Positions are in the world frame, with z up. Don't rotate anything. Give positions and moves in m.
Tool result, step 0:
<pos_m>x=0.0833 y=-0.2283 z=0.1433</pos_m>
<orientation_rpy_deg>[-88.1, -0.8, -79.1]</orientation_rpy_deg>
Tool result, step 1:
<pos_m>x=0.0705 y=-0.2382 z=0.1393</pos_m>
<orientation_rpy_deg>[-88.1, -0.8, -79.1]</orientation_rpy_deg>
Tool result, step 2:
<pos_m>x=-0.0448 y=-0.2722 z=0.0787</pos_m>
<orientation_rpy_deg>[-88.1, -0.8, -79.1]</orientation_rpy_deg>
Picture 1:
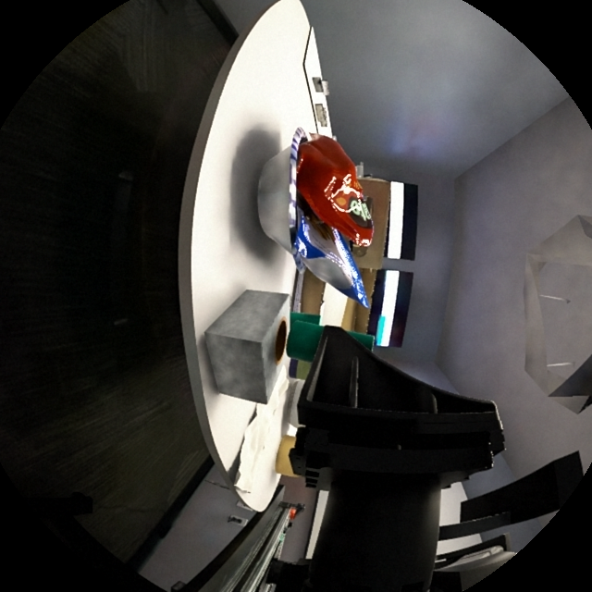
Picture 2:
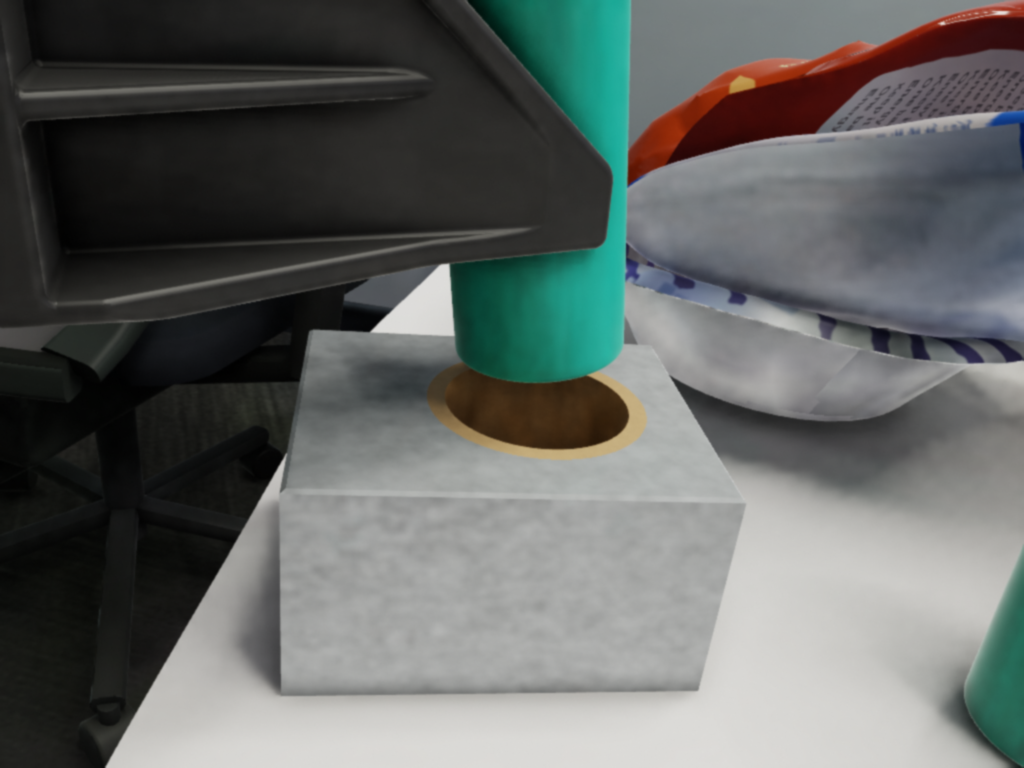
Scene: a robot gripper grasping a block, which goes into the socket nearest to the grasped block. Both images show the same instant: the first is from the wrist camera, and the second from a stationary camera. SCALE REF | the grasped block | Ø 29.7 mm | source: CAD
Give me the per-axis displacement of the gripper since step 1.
x=-0.1153 y=-0.0340 z=-0.0606
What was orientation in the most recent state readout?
[-88.1, -0.8, -79.1]
